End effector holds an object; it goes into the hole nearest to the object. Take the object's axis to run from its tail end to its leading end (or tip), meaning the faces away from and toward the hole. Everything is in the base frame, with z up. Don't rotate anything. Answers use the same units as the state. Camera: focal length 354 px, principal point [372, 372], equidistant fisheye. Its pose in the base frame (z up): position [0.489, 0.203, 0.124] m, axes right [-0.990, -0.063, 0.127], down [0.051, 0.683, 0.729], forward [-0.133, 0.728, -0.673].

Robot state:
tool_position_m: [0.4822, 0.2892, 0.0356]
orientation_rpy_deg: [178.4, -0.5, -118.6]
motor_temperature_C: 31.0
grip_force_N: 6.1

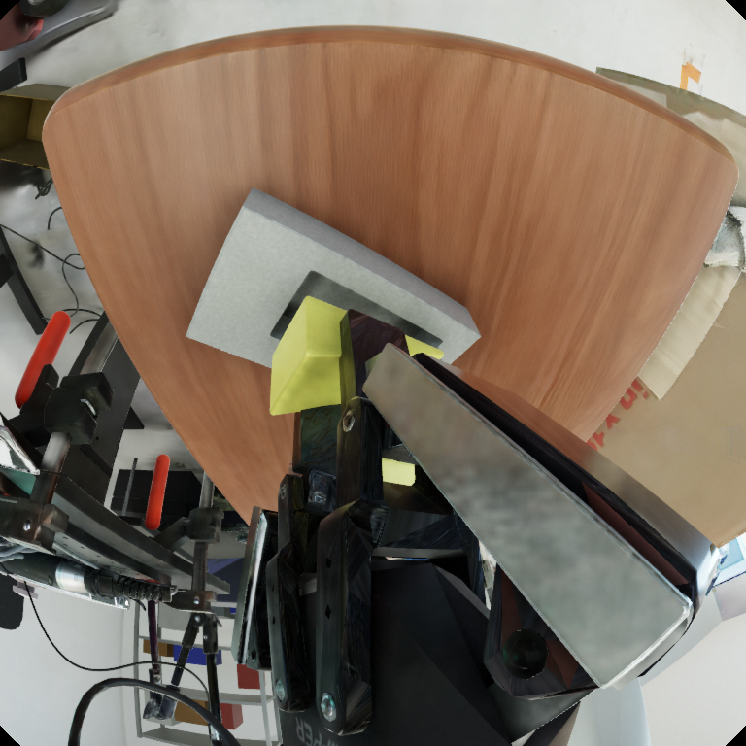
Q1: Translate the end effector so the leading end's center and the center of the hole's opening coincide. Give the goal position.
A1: [0.4816, 0.2899, 0.0268]
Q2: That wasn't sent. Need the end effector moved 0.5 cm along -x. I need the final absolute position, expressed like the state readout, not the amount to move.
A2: [0.4772, 0.2892, 0.0356]
